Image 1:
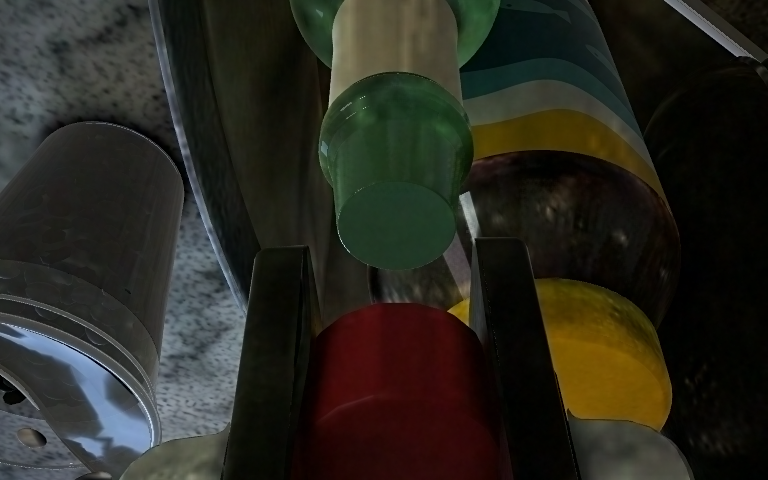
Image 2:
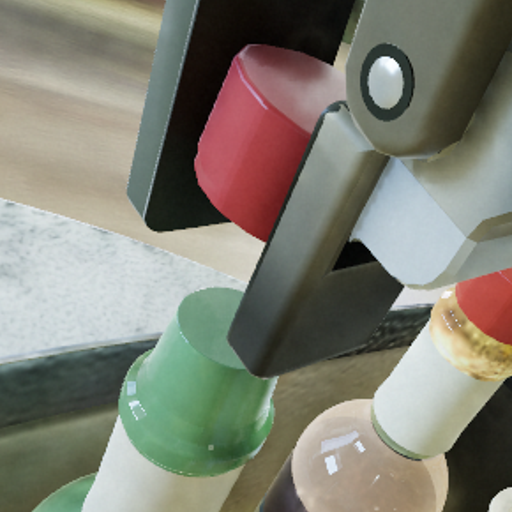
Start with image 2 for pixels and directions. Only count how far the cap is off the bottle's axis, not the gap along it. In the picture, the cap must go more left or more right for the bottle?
More right
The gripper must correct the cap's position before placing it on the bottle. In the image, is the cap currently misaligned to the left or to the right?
To the left
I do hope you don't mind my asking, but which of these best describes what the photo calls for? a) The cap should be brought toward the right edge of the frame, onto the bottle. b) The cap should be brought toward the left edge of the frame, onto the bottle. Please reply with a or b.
a
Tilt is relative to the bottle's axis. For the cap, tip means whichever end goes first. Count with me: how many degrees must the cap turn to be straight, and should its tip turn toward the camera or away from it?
2.3 degrees, away from the camera.
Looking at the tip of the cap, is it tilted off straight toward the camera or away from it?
Toward
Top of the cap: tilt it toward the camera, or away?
Toward
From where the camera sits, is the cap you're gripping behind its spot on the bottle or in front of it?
In front
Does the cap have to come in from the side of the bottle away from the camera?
No
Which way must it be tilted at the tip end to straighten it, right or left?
right
